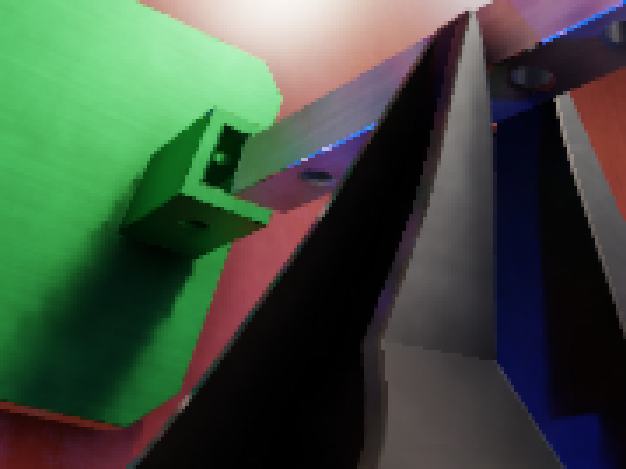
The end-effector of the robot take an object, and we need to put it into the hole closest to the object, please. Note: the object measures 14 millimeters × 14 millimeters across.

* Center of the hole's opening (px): [241, 164]
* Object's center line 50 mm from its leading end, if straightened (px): [374, 113]
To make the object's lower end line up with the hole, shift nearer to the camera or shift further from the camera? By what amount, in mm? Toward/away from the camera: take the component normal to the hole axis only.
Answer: Further, 7 mm
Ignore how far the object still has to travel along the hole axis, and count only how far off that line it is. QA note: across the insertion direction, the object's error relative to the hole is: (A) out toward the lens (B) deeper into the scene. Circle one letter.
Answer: A
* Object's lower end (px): [259, 178]
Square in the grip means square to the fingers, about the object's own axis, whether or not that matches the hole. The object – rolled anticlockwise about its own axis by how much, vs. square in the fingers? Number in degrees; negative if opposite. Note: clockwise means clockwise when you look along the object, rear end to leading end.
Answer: -0.9
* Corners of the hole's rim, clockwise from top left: [224, 125], [277, 148], [258, 204], [201, 182]
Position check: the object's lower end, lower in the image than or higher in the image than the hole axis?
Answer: Lower
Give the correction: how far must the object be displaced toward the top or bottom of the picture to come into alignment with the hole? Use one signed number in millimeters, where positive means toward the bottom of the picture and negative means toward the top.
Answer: -5 mm
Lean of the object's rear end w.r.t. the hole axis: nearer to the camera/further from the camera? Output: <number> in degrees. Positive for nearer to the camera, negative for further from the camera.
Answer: -3.7
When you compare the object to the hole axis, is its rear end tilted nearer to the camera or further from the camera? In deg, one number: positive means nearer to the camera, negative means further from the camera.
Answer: -3.7
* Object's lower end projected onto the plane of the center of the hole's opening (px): [227, 197]
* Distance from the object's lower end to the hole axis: 9 mm
